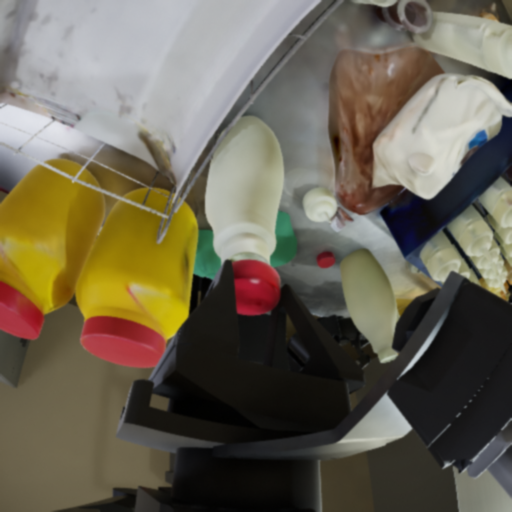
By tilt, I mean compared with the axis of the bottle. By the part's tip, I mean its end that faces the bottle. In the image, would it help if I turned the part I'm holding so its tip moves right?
No

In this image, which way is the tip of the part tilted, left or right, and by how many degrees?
Right, 6 degrees

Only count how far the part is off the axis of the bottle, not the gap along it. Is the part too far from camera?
No

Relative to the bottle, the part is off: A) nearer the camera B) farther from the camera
A

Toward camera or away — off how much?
4.2 mm toward the camera.

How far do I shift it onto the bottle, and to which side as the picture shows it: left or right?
2.2 mm to the left

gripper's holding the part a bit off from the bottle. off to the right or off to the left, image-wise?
to the right

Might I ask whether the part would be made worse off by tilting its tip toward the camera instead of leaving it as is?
No

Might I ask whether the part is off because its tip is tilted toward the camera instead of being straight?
No
